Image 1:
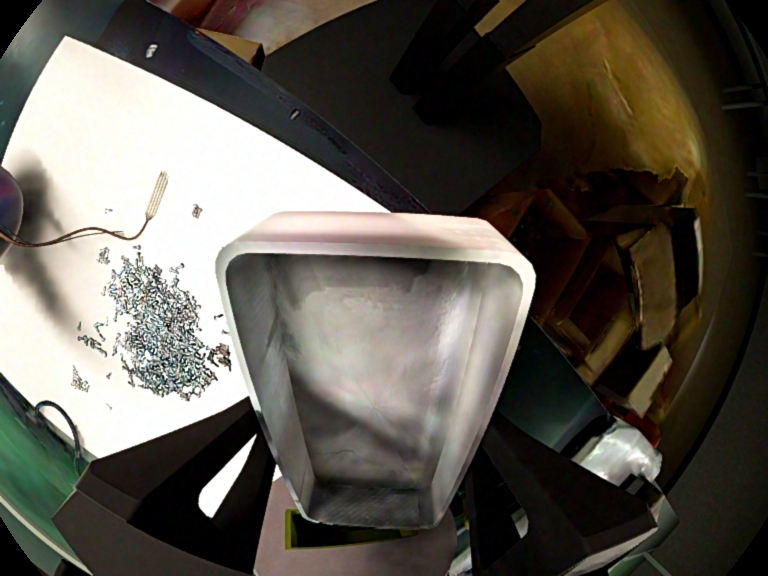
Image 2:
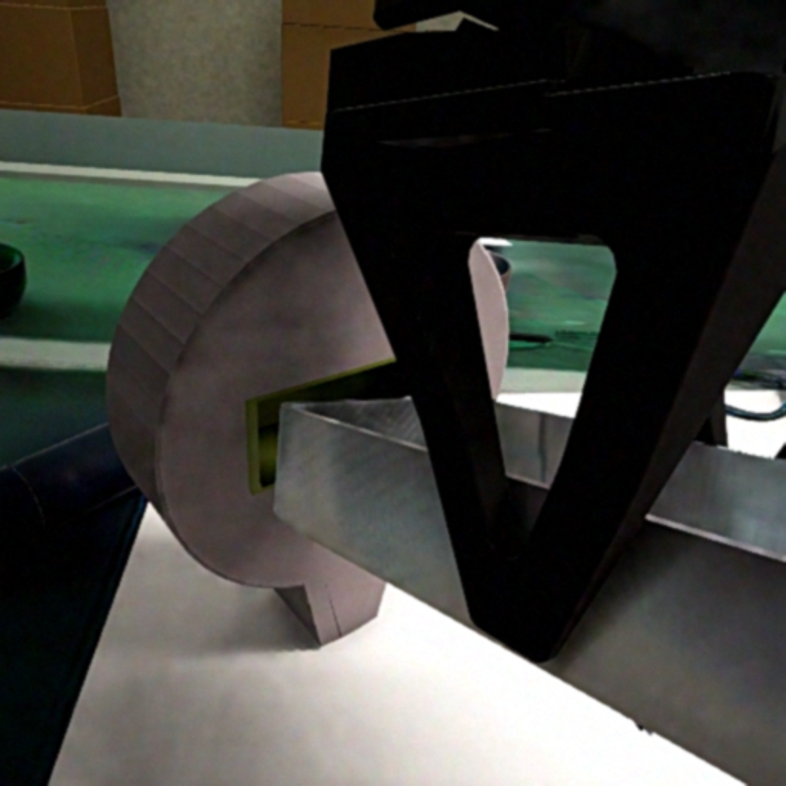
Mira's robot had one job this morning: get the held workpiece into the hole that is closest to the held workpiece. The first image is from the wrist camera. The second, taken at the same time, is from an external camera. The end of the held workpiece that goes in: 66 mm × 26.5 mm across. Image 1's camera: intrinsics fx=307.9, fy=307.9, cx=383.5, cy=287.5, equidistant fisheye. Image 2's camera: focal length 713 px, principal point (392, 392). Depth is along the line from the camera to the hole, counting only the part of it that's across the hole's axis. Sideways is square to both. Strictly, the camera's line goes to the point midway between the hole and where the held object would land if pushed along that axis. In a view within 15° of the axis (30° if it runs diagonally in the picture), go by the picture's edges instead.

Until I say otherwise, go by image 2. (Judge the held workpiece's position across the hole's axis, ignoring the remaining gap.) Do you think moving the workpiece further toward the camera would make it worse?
Yes
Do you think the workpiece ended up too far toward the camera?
Yes
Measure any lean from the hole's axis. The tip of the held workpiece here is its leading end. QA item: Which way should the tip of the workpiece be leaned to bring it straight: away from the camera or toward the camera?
The tip should be leaned 9° toward the camera.
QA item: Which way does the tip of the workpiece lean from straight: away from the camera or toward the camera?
The tip leans 9° away from the camera.
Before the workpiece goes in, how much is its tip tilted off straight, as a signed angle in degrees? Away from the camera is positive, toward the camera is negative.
+9°
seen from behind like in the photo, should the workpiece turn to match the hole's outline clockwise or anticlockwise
anticlockwise
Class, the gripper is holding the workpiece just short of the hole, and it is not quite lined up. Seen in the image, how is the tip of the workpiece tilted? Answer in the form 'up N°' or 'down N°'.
down 13°
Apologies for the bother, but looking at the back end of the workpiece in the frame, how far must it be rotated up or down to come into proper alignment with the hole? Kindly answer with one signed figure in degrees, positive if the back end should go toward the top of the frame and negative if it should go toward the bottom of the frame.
-13°
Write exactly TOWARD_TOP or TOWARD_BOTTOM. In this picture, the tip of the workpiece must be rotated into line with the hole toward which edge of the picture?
TOWARD_TOP
